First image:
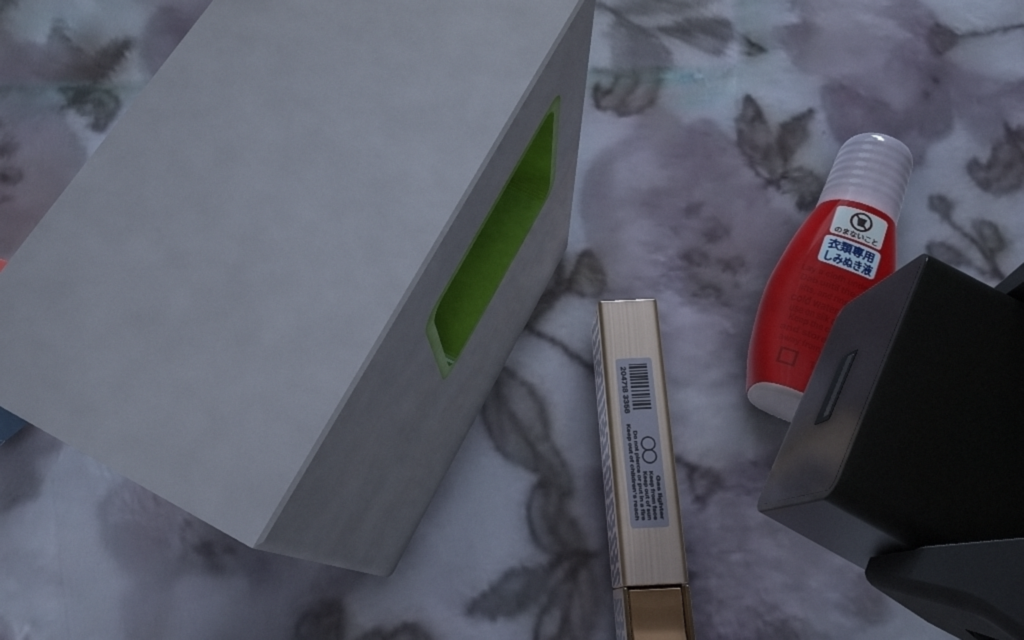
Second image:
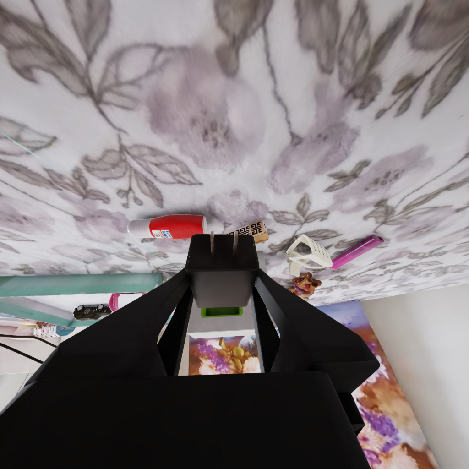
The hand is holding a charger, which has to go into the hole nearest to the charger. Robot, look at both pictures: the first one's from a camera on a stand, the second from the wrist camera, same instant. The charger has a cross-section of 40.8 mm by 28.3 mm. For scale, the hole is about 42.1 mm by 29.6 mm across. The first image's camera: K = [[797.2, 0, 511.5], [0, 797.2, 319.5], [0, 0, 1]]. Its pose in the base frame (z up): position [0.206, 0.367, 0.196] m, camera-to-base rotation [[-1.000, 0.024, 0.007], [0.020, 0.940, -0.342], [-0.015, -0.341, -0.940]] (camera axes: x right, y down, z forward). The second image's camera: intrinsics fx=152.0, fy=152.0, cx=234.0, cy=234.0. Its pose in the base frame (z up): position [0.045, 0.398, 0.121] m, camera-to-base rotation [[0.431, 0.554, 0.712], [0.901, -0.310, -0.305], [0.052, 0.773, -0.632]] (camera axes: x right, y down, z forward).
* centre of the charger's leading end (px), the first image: (835, 386)
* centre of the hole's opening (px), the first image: (499, 244)
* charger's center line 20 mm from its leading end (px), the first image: (954, 450)
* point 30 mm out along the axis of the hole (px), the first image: (656, 316)
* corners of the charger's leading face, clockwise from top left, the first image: (838, 306), (930, 245), (830, 496), (750, 512)
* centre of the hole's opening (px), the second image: (222, 301)
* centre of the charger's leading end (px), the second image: (222, 289)
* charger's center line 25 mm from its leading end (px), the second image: (222, 274)
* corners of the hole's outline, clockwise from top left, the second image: (204, 289), (239, 287), (240, 314), (202, 316)
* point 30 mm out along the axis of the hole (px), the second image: (221, 292)
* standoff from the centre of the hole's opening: 59.2 mm
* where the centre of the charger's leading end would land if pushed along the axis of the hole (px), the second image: (223, 308)
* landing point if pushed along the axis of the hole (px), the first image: (494, 231)
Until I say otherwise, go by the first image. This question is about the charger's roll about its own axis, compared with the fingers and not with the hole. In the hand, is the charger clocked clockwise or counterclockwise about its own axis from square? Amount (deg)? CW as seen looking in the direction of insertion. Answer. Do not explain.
1° counterclockwise
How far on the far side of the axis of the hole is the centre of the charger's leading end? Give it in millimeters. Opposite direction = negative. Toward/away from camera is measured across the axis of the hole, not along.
-7.8
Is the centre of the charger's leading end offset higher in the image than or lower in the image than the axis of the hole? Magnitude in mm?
1.7 mm higher
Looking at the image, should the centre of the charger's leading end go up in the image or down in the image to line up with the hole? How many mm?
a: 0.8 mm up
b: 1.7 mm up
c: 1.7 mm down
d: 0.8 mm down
c
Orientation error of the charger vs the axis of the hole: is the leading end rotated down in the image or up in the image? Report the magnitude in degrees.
4° up
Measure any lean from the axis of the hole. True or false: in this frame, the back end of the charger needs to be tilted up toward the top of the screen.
True
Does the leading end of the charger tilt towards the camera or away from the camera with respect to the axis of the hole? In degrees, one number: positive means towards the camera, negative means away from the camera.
5
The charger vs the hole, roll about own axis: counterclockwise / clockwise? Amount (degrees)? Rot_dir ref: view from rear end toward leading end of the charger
1° clockwise
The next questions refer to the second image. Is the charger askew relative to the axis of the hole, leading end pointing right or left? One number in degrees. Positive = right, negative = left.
-1
